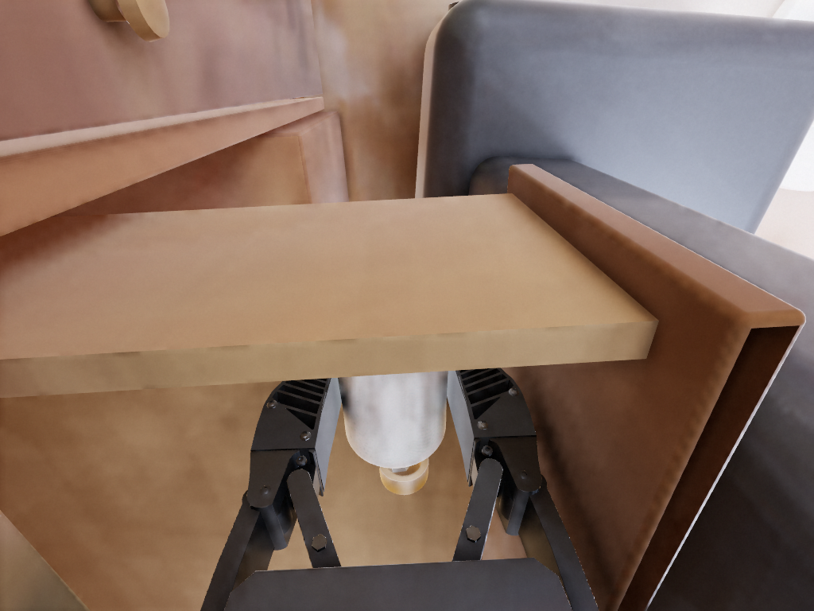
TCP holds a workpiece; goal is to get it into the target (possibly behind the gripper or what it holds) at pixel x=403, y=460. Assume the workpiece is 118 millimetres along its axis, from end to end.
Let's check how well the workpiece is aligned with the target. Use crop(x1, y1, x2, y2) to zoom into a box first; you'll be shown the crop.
crop(310, 360, 470, 520)
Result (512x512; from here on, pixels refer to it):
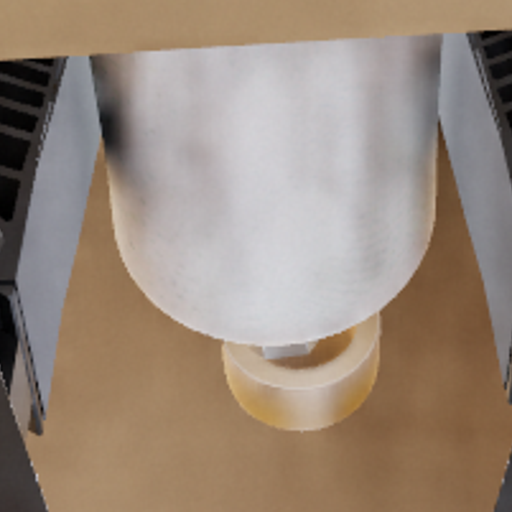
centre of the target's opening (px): [299, 318]
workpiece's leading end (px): [280, 313]
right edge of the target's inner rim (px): [358, 315]
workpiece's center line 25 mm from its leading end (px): [275, 207]
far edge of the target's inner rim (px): [296, 271]
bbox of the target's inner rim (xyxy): [242, 272, 357, 369]
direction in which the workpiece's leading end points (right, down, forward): [0.02, 0.87, 0.50]
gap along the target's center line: 1.4 mm
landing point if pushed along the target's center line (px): [281, 319]
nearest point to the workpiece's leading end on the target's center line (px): [299, 313]

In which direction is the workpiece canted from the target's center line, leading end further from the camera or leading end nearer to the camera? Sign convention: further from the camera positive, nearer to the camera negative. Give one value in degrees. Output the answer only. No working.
+0.4
